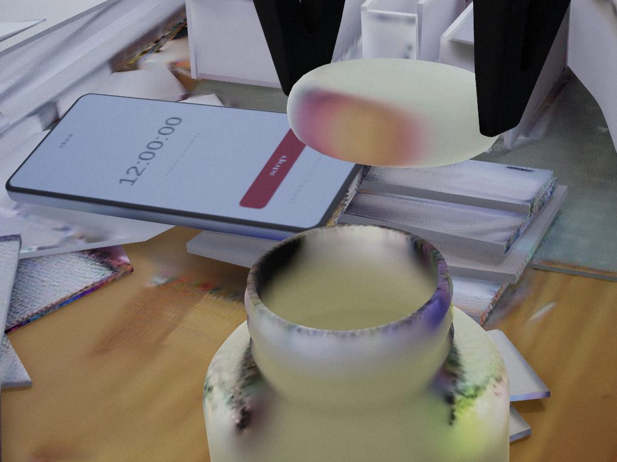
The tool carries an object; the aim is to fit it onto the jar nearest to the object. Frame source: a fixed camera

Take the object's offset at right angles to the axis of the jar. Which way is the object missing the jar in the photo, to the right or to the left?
It's missing it to the right.
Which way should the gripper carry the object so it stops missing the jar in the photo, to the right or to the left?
It should carry it to the left.
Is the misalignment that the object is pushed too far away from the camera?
Yes
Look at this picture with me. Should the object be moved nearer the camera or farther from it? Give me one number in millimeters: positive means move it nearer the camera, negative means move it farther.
+19.7 mm
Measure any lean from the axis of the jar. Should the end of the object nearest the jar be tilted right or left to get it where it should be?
right
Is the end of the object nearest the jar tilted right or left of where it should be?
left
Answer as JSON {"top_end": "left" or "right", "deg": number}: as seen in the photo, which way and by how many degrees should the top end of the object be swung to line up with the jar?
{"top_end": "left", "deg": 6}
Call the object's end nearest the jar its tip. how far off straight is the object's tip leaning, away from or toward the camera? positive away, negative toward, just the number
-11°
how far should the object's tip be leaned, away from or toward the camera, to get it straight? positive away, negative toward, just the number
+11°
